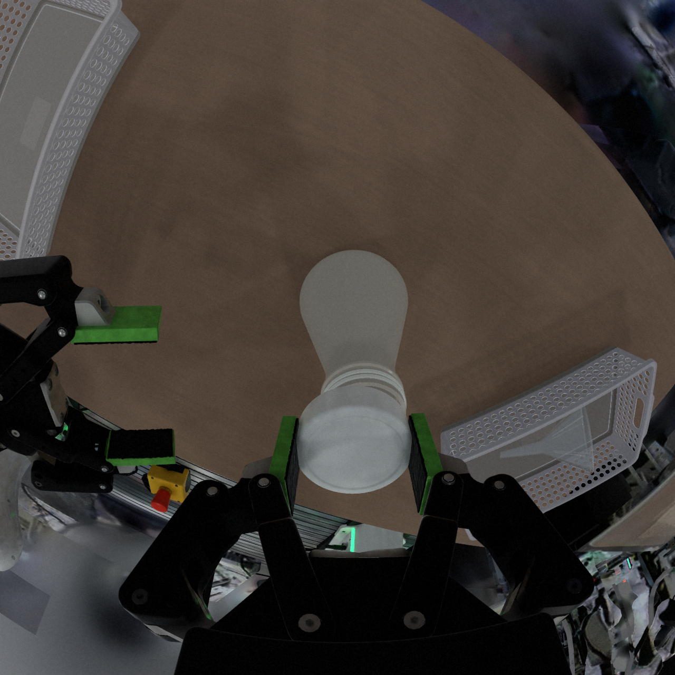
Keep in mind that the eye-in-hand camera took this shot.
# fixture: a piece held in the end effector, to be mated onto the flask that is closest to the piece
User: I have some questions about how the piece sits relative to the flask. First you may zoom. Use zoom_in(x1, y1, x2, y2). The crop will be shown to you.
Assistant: zoom_in(250, 340, 420, 510)
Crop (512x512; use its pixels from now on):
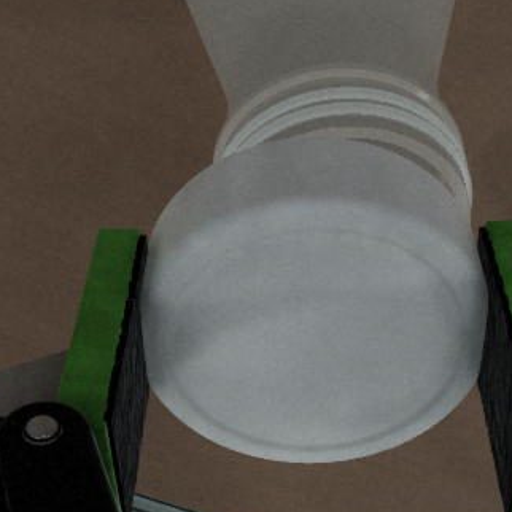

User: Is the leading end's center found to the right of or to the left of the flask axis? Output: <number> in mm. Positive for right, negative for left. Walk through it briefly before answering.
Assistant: Leading end at (311, 275), flask at (345, 230)
Gap along the axis ≈ 14.5 mm
Pushed straight on, it lands at (309, 217)
Its miss has a component of 35.5 px left
Scale that way ≈ 5.69 px/mm
Offset = 35.5 / 5.69 = 6.2 mm
Final answer: -6.2

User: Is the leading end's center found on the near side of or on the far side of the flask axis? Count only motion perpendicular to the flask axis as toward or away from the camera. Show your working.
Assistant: Leading end at (311, 275), flask at (345, 230)
Gap along the axis ≈ 14.5 mm
Pushed straight on, it lands at (309, 217)
Its miss has a component of 15.2 px to the near side
Scale that way ≈ 4.21 px/mm
Offset = 15.2 / 4.21 = 3.6 mm
Final answer: near side

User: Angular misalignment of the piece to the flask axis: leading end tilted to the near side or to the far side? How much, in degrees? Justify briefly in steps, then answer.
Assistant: If it were straight, the piece would be seen about 45° from end-on
It's seen about 38° from end-on
Its rear end leans 45 - 38 = 7° to the near side, so its leading end points to the far side
Final answer: 7° to the far side

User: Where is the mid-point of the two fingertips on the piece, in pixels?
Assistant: (312, 274)

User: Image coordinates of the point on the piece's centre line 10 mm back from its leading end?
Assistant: (313, 314)

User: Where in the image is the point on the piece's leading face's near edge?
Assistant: (300, 133)

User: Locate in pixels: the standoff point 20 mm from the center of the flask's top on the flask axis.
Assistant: (352, 311)

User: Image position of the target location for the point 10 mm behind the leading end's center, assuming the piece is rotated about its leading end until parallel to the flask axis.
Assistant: (313, 319)
